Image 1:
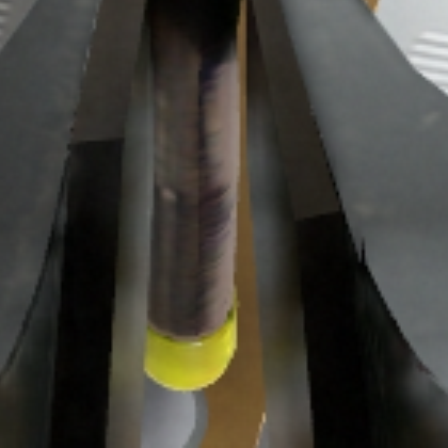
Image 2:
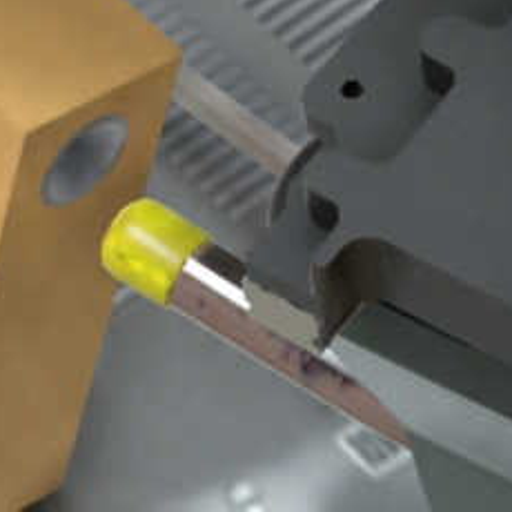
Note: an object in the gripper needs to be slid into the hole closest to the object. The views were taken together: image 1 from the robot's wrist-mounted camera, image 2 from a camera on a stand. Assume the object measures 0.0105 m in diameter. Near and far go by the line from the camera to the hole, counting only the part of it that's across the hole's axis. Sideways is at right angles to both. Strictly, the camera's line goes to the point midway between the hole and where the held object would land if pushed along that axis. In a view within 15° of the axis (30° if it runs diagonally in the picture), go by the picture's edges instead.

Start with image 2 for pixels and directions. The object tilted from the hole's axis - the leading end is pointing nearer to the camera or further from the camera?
nearer
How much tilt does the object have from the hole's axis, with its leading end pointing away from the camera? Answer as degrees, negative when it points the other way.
-7
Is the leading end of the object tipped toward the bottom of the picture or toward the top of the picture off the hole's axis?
down
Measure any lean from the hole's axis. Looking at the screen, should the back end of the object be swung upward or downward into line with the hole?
downward
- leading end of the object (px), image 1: x=184, y=351
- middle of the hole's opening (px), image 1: x=142, y=407
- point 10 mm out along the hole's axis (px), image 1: x=161, y=365
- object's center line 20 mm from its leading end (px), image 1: x=186, y=248
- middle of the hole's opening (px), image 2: x=85, y=160
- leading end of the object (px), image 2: x=119, y=229
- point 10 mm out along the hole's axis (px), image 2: x=140, y=211
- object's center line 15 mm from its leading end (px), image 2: x=220, y=292
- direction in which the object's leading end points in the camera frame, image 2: [-0.80, -0.49, 0.35]
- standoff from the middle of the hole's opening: 0.91 cm
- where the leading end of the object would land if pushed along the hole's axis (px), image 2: x=69, y=183
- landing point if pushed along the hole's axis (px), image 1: x=166, y=389
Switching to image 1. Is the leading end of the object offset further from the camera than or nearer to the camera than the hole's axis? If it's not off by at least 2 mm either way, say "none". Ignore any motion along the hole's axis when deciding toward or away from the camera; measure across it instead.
further
